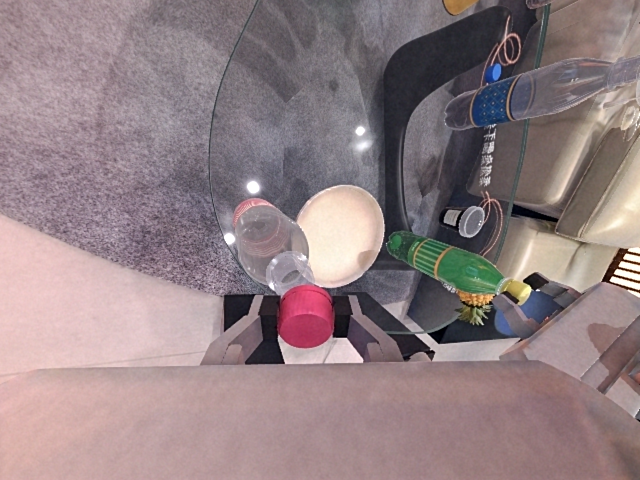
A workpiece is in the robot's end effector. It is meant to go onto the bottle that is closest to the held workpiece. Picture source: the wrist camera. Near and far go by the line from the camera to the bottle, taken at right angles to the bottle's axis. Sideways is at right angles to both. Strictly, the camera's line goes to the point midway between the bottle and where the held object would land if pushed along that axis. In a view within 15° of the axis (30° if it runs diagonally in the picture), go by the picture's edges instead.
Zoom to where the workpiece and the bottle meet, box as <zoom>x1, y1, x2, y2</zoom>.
<zoom>240, 260, 340, 360</zoom>
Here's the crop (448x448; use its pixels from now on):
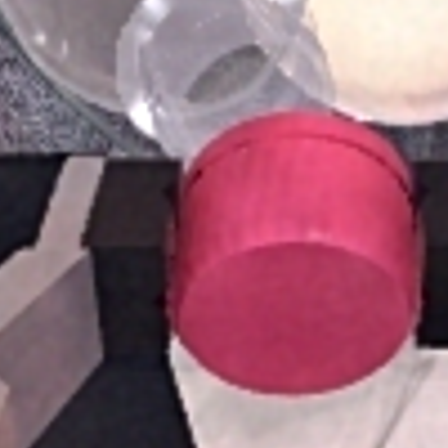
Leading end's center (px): (297, 199)
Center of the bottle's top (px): (254, 111)
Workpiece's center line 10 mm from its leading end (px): (296, 259)
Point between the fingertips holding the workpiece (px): (297, 186)
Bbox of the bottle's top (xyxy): [165, 29, 335, 189]
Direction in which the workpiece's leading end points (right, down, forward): [-0.05, -0.47, 0.88]
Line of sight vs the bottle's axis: 35°
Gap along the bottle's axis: 11.3 mm
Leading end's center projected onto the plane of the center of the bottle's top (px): (270, 155)
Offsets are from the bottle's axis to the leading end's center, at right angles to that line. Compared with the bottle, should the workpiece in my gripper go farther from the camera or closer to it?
It should go closer to the camera.
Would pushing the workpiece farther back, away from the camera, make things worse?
Yes
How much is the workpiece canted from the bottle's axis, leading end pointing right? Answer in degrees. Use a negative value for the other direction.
23
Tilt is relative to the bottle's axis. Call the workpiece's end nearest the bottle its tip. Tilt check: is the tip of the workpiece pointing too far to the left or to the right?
right
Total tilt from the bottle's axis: 23°
